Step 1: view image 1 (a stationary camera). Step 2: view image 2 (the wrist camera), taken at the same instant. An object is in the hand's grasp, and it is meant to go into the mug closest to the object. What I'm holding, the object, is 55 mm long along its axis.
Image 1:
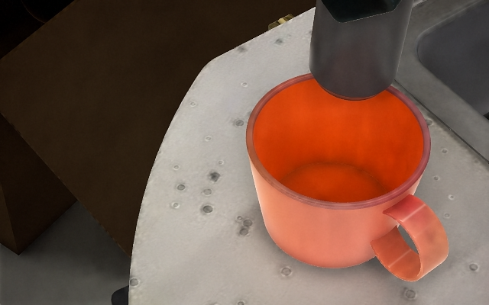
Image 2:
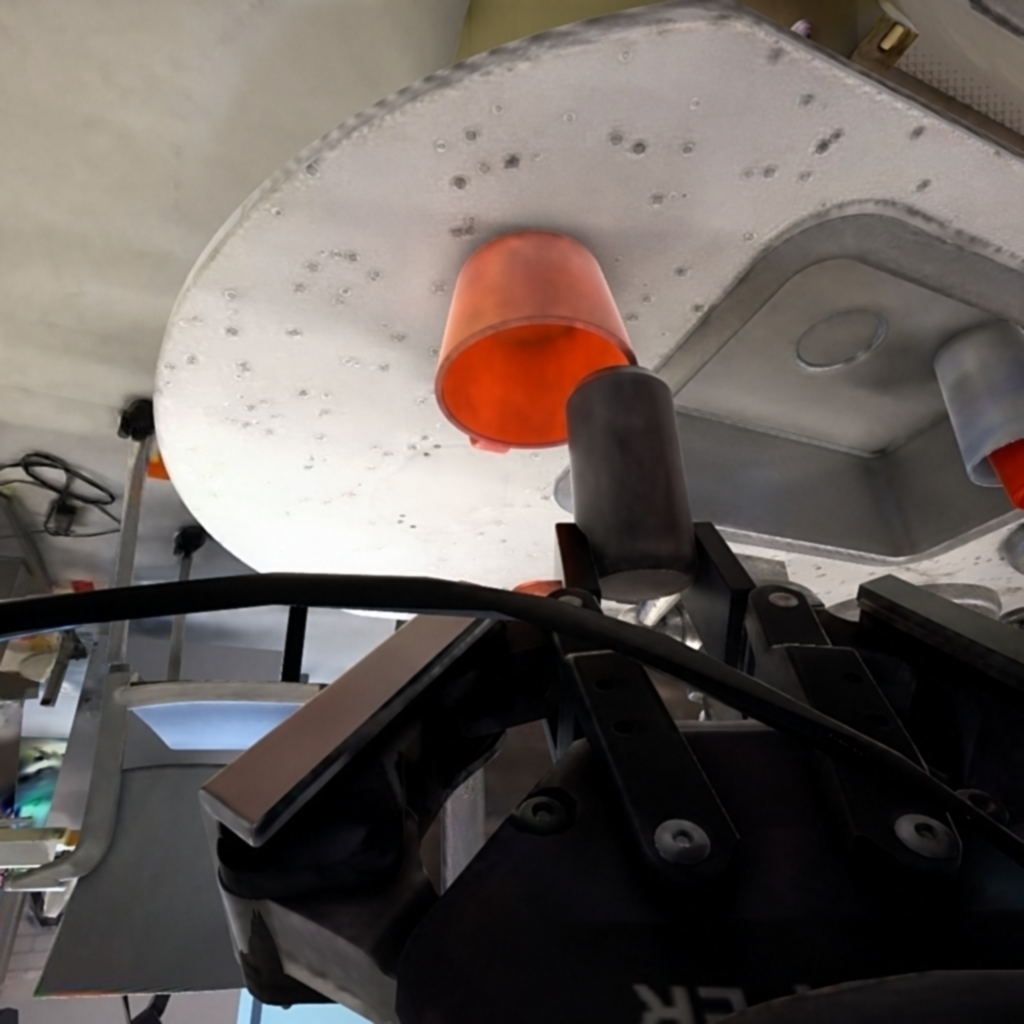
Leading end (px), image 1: [351, 72]
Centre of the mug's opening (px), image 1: [338, 135]
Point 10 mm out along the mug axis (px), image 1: [340, 113]
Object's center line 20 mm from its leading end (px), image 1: [359, 28]
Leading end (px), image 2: [616, 391]
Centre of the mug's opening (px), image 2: [537, 392]
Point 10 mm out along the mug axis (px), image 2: [539, 421]
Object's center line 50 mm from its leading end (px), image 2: [637, 567]
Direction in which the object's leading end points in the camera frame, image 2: [-0.03, -0.91, 0.42]
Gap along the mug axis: 0.0059 m
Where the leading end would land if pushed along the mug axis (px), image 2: [614, 374]
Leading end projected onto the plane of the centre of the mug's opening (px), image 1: [349, 86]
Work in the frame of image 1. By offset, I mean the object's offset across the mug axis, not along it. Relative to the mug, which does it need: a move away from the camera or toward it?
toward
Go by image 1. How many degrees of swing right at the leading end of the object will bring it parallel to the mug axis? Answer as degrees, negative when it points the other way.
+3.2
